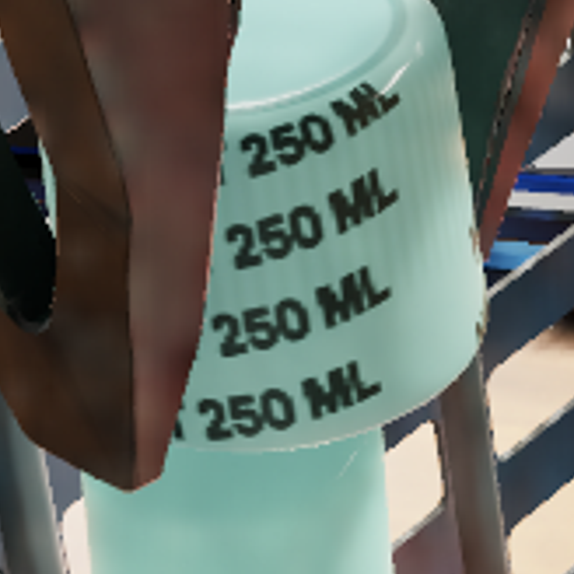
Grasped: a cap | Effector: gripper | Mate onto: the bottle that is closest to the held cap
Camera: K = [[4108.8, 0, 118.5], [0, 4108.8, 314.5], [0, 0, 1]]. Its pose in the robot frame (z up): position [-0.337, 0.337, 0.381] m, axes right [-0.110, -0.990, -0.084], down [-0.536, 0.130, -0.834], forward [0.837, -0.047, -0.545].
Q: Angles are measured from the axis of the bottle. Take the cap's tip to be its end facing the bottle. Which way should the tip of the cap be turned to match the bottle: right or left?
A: Left
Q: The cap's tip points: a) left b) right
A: b
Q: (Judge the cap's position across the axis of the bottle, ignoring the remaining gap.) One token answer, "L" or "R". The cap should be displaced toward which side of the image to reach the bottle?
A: L
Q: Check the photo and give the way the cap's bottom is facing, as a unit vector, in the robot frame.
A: [-0.04, -0.05, -1.00]
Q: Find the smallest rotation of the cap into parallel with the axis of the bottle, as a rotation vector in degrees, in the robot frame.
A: [3, -2, 0]
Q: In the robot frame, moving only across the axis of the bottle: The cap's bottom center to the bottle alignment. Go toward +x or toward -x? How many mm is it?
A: -x, 1.3 mm
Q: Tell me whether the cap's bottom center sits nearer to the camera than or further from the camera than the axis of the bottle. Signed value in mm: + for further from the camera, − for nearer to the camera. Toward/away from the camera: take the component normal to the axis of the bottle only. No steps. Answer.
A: 1.8
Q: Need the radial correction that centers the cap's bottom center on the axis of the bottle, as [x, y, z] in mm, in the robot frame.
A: [-1.3, 4.6, 0.0]
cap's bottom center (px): (279, 348)
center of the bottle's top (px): (229, 422)
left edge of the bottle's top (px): (78, 434)
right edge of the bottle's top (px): (380, 411)
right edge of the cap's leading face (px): (487, 321)
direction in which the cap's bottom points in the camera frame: [0.14, 0.85, 0.51]
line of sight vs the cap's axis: 58°
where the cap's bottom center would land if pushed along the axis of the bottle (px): (284, 406)
